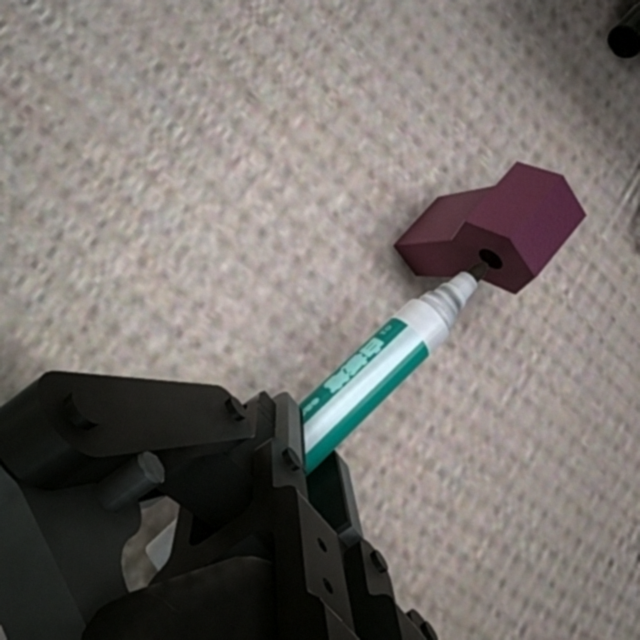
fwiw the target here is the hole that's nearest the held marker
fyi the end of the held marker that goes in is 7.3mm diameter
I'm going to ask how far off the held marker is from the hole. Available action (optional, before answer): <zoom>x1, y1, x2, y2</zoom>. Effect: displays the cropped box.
<zoom>410, 230, 530, 350</zoom>
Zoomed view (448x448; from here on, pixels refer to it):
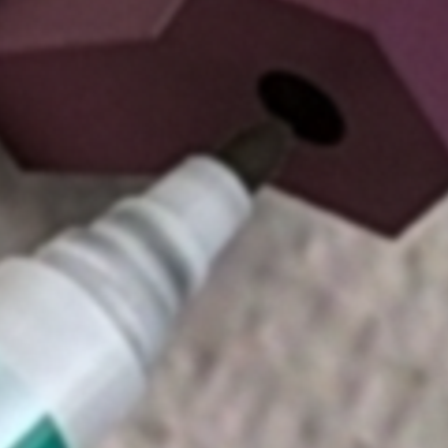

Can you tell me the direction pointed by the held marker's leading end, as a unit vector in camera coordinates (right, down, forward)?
[0.72, -0.64, 0.27]

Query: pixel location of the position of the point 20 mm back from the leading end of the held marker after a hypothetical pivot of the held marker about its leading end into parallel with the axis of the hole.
[141, 292]

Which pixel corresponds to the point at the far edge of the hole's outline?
[284, 128]

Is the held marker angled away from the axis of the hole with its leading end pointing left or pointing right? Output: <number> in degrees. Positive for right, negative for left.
+5

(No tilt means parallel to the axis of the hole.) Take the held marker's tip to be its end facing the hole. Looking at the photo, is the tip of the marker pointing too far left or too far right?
It's pointing too far right.

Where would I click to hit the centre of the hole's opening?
[300, 108]

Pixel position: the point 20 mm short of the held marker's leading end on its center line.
[125, 277]

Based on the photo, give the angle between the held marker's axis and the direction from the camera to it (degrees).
60°

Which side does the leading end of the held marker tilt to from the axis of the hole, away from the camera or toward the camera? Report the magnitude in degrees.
0°

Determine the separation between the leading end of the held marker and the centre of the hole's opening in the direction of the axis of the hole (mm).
2.7 mm

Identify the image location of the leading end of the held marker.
[283, 126]

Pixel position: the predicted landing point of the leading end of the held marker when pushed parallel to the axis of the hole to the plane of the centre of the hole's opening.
[301, 104]
